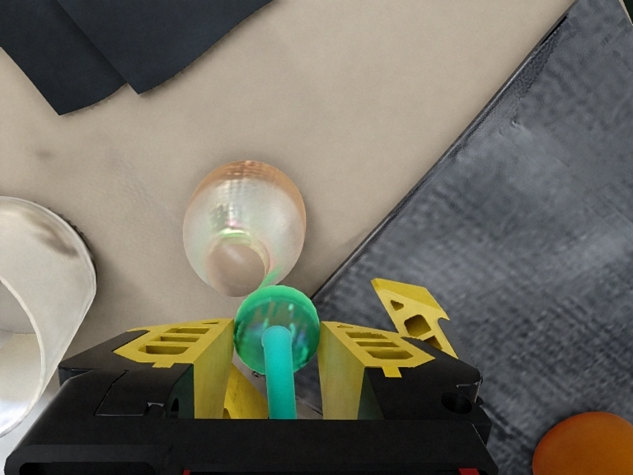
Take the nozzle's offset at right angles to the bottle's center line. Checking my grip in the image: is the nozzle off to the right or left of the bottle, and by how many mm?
Right, 18.2 mm
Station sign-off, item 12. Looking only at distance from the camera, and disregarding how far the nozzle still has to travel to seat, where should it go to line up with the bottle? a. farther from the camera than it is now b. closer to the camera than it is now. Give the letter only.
b
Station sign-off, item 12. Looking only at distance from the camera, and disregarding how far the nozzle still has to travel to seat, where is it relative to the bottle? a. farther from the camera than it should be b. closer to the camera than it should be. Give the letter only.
a
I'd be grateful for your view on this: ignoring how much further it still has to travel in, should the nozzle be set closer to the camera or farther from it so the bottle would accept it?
closer
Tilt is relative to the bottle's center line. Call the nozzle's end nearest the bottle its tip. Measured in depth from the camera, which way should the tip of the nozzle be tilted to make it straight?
Toward the camera
